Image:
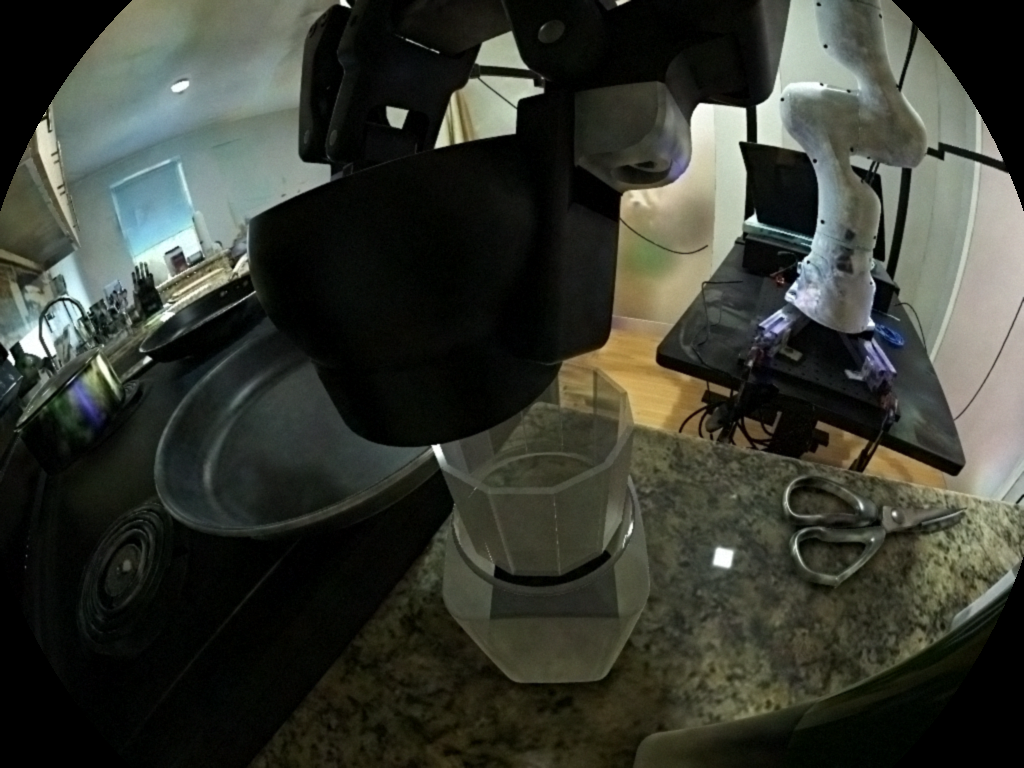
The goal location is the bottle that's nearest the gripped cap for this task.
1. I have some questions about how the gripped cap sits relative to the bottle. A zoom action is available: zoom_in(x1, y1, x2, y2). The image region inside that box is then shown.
zoom_in(200, 70, 740, 610)
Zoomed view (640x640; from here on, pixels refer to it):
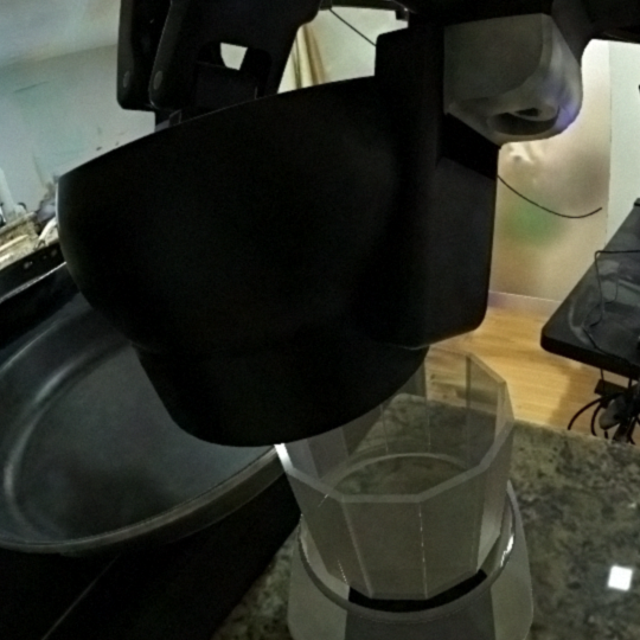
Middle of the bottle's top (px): (390, 405)
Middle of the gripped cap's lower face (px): (292, 345)
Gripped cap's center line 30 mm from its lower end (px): (238, 173)
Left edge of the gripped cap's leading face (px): (168, 379)
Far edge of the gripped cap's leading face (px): (289, 288)
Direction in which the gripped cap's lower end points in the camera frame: [0.18, 0.78, 0.59]
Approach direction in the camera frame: [0.13, 0.80, 0.58]
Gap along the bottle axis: 10.2 mm
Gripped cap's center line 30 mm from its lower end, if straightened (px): (249, 169)
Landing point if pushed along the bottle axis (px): (305, 392)
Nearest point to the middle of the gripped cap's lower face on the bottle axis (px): (383, 355)
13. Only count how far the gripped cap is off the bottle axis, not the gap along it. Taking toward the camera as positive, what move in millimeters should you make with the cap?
8.5 mm
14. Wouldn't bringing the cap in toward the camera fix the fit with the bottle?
Yes
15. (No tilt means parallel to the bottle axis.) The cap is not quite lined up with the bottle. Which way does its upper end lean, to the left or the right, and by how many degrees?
To the left, 3°
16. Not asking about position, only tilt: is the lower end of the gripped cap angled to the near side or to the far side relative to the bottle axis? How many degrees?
Far side, 1°
